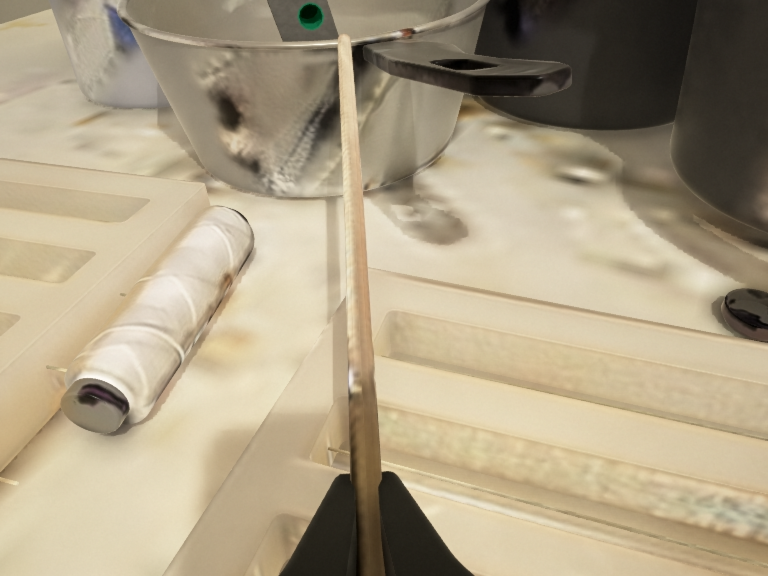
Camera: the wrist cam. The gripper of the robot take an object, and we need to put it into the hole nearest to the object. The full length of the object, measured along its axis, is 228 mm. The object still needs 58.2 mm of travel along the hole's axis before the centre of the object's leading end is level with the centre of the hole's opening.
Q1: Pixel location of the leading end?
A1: (344, 39)
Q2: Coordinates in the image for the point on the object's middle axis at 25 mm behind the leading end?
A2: (345, 64)
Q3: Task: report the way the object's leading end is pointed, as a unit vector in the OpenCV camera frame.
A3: [-0.06, -0.65, 0.75]
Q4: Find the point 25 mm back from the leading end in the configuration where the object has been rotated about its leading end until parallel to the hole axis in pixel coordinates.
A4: (354, 59)
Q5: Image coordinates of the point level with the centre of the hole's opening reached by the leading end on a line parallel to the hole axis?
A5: (325, 4)
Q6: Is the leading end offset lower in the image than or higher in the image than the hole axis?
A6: higher
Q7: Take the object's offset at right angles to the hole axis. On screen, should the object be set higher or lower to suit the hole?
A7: lower
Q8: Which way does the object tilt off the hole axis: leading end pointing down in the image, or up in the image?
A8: up
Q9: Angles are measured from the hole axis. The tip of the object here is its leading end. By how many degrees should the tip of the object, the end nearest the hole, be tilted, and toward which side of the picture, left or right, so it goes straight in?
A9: 8° to the left
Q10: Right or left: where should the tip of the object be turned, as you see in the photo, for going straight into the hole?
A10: left
